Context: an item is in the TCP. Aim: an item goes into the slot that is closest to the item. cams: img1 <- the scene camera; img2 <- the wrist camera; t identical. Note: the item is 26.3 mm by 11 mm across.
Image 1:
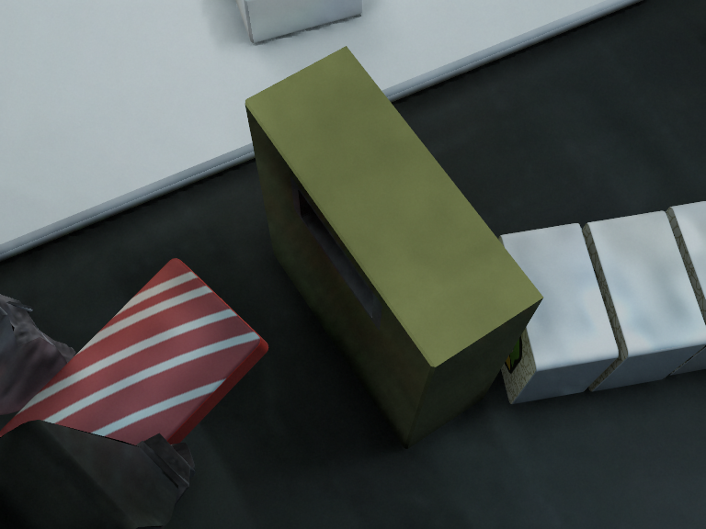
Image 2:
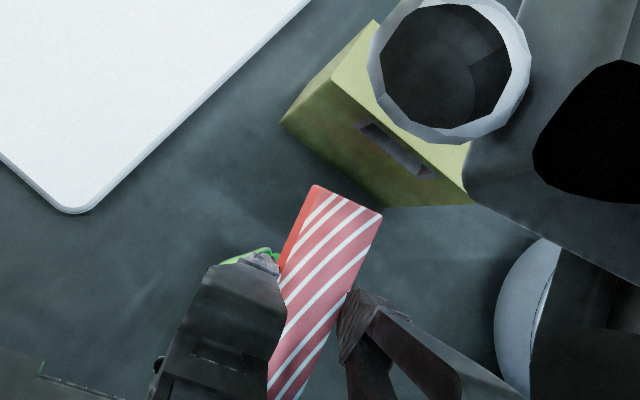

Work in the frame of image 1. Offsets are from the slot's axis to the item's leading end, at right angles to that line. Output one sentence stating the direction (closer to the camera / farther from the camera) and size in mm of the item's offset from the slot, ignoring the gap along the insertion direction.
The item is 2.6 mm farther from the camera.

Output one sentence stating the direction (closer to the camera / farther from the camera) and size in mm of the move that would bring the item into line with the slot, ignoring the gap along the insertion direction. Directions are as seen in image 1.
Move it 2.6 mm closer to the camera.

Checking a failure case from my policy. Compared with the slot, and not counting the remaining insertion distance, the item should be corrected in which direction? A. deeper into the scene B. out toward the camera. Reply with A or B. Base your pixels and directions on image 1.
B

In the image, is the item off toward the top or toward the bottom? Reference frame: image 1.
Top

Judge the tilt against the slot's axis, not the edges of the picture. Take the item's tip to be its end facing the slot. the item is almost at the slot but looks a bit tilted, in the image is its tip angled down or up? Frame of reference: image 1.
its tip is angled up.

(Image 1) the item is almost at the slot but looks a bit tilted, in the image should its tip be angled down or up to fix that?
its tip should be angled down.

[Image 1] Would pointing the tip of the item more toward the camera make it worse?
Yes

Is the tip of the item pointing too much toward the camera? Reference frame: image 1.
Yes

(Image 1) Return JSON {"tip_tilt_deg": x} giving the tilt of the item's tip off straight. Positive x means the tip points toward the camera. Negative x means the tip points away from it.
{"tip_tilt_deg": 5}
